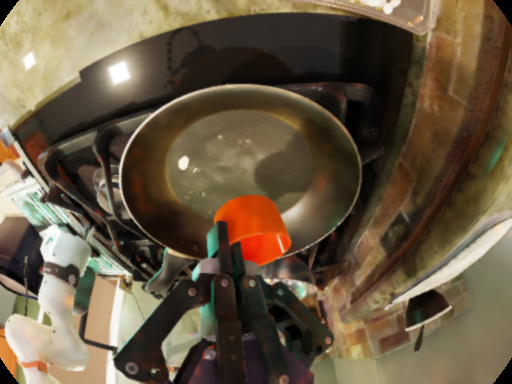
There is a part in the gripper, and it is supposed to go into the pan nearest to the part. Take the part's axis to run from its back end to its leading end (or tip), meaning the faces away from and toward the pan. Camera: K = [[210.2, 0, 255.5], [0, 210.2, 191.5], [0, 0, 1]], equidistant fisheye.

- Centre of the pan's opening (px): (241, 210)
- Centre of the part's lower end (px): (245, 214)
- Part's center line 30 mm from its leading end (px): (253, 246)
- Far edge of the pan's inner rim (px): (245, 262)
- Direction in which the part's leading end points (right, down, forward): [-0.24, -0.72, 0.65]
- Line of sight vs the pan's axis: 51°
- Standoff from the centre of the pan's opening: 4.5 mm
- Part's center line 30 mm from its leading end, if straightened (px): (247, 247)
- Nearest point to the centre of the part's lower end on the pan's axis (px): (241, 214)
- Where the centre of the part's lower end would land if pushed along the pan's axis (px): (244, 209)
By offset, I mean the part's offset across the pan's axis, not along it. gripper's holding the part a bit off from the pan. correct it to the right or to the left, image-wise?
to the left
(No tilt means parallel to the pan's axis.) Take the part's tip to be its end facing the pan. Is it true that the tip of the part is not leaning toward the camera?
No
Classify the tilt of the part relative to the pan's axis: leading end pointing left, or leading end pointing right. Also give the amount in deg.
Left, 9°
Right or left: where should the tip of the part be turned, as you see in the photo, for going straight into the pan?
right
